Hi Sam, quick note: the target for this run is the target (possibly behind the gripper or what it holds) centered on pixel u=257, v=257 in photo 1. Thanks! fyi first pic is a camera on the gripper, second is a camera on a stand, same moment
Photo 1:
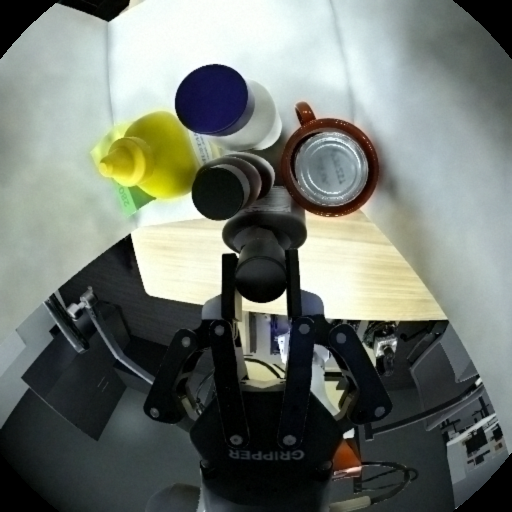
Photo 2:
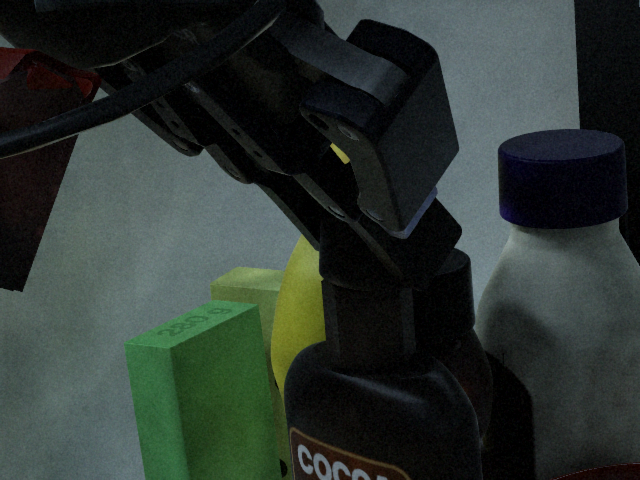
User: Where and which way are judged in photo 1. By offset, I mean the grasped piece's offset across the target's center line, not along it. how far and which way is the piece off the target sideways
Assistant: 4 mm right
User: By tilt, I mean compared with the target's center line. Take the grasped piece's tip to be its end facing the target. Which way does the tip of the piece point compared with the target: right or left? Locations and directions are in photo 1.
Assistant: Left
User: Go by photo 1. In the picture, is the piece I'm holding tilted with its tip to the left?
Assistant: Yes
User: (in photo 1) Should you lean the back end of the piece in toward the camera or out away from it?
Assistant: away
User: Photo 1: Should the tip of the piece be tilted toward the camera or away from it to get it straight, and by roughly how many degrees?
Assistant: Toward the camera, 5°
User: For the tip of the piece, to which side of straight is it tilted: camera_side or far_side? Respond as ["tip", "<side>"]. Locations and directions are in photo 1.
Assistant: ["tip", "far_side"]
